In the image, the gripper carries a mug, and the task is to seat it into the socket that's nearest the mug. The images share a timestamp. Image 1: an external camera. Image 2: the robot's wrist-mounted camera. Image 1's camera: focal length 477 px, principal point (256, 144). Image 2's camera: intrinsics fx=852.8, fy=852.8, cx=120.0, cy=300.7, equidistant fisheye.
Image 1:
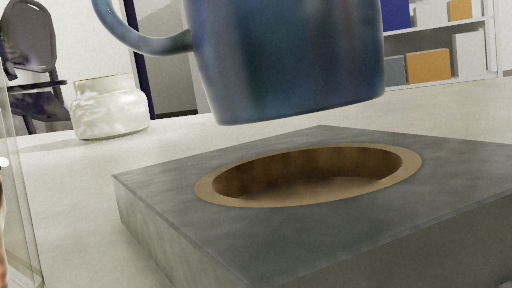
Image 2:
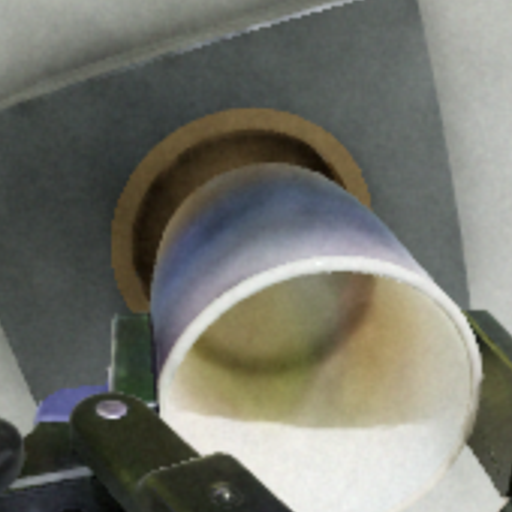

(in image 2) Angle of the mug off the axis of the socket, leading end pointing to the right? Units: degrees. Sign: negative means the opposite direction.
4.9
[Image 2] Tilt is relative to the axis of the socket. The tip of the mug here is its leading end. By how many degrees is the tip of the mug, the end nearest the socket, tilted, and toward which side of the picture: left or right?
4.9° to the right
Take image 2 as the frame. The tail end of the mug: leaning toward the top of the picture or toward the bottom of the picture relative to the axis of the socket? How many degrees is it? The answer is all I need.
Down, 1.3°
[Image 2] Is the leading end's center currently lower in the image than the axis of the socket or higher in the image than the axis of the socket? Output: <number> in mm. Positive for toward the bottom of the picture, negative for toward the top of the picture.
-1
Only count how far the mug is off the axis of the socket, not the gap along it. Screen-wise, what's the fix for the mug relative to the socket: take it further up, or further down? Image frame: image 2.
Take it further down on the screen.
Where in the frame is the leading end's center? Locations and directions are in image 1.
(299, 110)
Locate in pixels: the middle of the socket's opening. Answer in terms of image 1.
(304, 169)
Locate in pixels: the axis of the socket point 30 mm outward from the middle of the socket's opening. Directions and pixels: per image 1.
(291, 77)
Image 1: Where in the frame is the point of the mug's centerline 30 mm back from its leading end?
(282, 16)
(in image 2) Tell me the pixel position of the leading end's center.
(265, 265)
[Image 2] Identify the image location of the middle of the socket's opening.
(246, 241)
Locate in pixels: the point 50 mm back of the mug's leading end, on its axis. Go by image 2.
(305, 370)
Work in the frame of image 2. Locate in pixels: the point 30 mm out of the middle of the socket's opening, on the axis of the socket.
(274, 287)
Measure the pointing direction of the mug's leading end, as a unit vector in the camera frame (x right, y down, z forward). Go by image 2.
[-0.01, -0.44, 0.90]
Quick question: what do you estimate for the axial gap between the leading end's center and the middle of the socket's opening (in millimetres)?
19 mm
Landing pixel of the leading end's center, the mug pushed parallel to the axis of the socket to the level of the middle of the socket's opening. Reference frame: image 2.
(247, 238)
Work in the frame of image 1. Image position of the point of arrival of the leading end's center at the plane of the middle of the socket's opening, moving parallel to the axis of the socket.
(307, 168)
